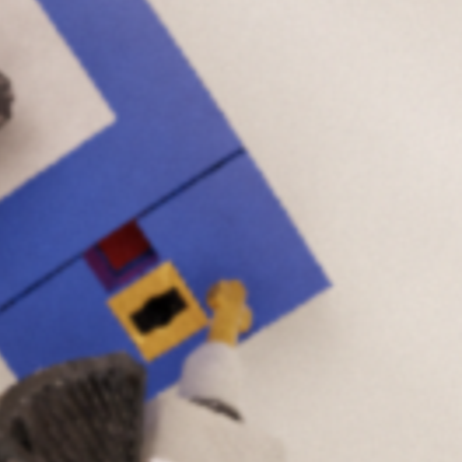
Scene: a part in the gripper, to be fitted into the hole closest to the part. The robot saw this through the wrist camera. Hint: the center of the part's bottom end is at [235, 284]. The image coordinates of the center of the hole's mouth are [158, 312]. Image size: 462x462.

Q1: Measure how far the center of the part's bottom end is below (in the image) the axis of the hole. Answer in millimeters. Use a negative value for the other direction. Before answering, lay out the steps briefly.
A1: Leading end at [235, 284], hole at [158, 312]
Gap along the axis ≈ 14.1 mm
Pushed straight in, it lands at [232, 274]
Its miss has a component of 37.3 px up in the image
Scale that way ≈ 4.19 px/mm
Offset = 37.3 / 4.19 = 8.9 mm
Answer: -8.9
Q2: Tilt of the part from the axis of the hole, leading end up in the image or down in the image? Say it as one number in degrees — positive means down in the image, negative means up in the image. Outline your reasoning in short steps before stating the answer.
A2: Leading end at [235, 284]
50 mm back along its center line: [195, 447]
If it were straight, that would be at [246, 332]
The difference has a component of 125.0 px down in the image
At about 5.52 px/mm, that's 125.0 / 5.52 = 22.6 mm
Its rear end leans asin(22.6 / 50) = 27° that way, so its leading end points up in the image
Answer: -27
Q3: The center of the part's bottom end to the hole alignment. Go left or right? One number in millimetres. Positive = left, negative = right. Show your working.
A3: Leading end at [235, 284], hole at [158, 312]
Gap along the axis ≈ 14.1 mm
Pushed straight in, it lands at [232, 274]
Its miss has a component of 74.2 px right
Scale that way ≈ 4.27 px/mm
Offset = 74.2 / 4.27 = 17.4 mm
Answer: 17.4
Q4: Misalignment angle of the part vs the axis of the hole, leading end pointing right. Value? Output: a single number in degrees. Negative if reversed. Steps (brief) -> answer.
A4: Leading end at [235, 284]
50 mm back along its center line: [195, 447]
If it were straight, that would be at [246, 332]
The difference has a component of 49.7 px left
At about 5.74 px/mm, that's 49.7 / 5.74 = 8.7 mm
Its rear end leans asin(8.7 / 50) = 10° that way, so its leading end points right
Answer: 10
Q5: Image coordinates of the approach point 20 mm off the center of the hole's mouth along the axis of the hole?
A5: [154, 329]
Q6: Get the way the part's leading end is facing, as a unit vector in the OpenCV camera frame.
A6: [0.17, -0.70, 0.69]
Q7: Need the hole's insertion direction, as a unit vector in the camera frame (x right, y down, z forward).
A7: [0.00, -0.31, 0.95]
